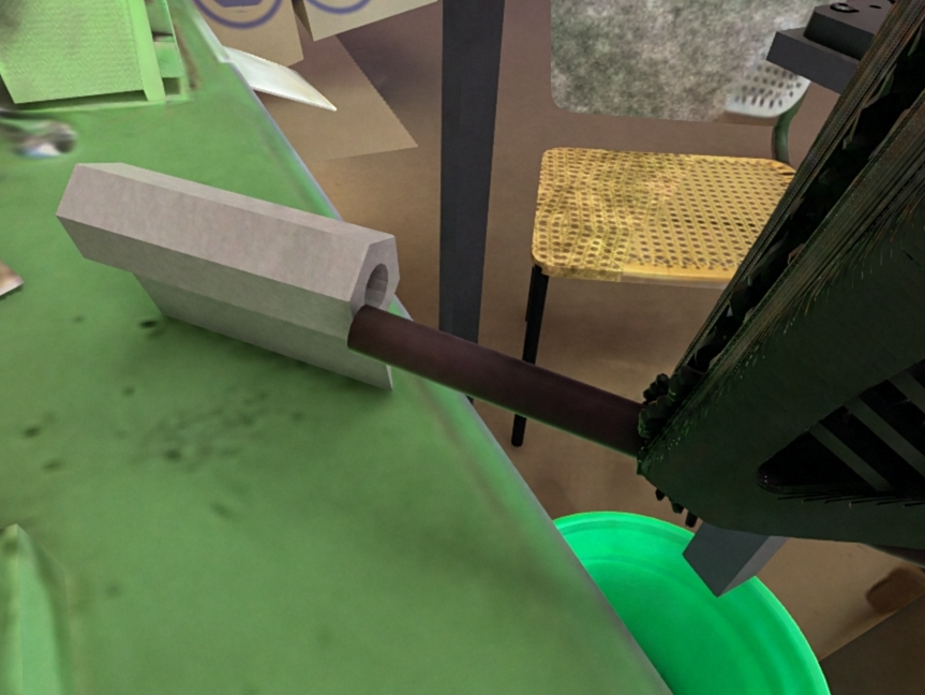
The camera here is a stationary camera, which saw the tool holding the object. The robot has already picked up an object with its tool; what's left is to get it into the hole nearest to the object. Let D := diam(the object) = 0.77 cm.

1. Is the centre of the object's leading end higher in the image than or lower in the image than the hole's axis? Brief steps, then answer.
Leading end at [359, 327], hole at [376, 289]
Gap along the axis ≈ 1.9 mm
Pushed straight in, it lands at [348, 324]
Its miss has a component of 42.0 px toward the bottom of the picture
Scale that way ≈ 6.37 px/mm
Offset = 42.0 / 6.37 = 6.6 mm
=> lower
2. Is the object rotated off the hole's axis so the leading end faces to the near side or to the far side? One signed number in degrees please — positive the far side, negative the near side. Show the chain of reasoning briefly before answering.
Leading end at [359, 327]
30 mm back along its center line: [545, 396]
If it were straight, that would be at [549, 385]
The difference has a component of 1.1 px to the far side
At about 0.66 px/mm, that's 1.1 / 0.66 = 1.7 mm
Its tail end leans asin(1.7 / 30) = 3° that way, so its leading end points to the near side
=> -3
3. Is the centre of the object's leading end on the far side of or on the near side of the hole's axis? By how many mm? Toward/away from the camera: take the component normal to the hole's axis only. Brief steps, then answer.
Leading end at [359, 327], hole at [376, 289]
Gap along the axis ≈ 1.9 mm
Pushed straight in, it lands at [348, 324]
Its miss has a component of 18.0 px to the near side
Scale that way ≈ 2.61 px/mm
Offset = 18.0 / 2.61 = 6.9 mm
=> near side, 6.9 mm
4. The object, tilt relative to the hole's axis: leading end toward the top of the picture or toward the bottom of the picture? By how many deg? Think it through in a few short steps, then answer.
Leading end at [359, 327]
30 mm back along its center line: [545, 396]
If it were straight, that would be at [549, 385]
The difference has a component of 12.3 px toward the bottom of the picture
At about 7.0 px/mm, that's 12.3 / 7.0 = 1.8 mm
Its tail end leans asin(1.8 / 30) = 3° that way, so its leading end points toward the top of the picture
=> up, 3°
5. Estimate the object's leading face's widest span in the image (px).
50 px
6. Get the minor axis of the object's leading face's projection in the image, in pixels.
18 px
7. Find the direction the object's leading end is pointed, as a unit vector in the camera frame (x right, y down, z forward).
[-0.93, -0.35, 0.15]
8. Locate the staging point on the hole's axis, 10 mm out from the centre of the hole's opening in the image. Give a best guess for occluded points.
[433, 305]
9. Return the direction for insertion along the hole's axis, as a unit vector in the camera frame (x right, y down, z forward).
[-0.93, -0.29, 0.21]
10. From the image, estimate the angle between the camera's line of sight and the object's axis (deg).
70°
